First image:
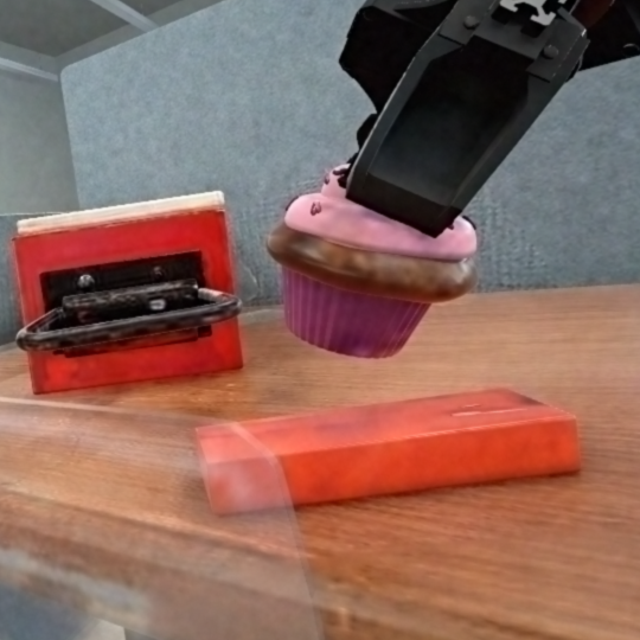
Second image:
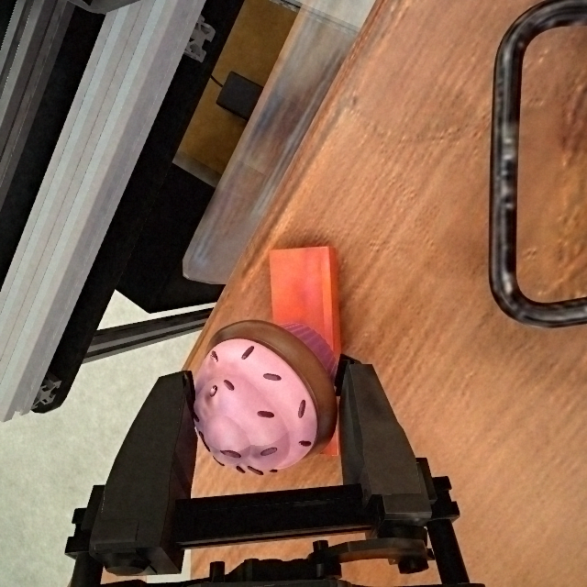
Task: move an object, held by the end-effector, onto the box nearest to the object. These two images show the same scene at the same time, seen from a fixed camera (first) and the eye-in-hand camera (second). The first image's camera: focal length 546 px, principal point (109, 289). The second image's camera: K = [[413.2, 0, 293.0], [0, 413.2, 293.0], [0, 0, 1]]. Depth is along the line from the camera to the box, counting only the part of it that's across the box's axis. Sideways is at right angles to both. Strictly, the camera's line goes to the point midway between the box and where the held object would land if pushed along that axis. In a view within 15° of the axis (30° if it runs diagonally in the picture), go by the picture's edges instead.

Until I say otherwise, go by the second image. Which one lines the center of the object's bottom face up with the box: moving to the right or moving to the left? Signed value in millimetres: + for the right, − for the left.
-6.0
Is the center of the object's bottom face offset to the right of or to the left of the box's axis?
right
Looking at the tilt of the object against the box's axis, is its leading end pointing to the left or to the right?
right
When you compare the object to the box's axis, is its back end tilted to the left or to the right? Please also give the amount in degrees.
left, 13 degrees
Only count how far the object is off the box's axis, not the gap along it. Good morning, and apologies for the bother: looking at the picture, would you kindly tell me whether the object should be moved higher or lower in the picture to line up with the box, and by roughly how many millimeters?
Lower, by 2.5 mm
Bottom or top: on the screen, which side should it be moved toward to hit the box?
bottom
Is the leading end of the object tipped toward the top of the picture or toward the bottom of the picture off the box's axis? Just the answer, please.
up
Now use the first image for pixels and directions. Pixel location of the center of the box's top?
(366, 421)
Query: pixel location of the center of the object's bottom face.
(340, 337)
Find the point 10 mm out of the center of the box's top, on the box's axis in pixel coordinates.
(362, 385)
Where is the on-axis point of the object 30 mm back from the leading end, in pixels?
(366, 233)
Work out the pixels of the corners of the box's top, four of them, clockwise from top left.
(193, 426), (502, 386), (580, 414), (206, 461)
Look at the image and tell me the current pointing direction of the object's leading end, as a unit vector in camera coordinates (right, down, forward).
[-0.11, 0.95, 0.31]
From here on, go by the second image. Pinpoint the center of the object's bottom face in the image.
(302, 358)
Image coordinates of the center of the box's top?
(303, 352)
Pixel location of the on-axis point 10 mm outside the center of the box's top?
(296, 356)
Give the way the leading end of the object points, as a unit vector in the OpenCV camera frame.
[0.49, -0.32, 0.81]
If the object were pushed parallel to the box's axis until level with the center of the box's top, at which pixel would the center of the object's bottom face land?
(316, 347)
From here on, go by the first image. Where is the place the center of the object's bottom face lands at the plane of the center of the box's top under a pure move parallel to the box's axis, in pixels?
(349, 415)
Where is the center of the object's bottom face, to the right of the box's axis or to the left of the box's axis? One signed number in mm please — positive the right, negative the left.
-4.1
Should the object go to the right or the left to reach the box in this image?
The right
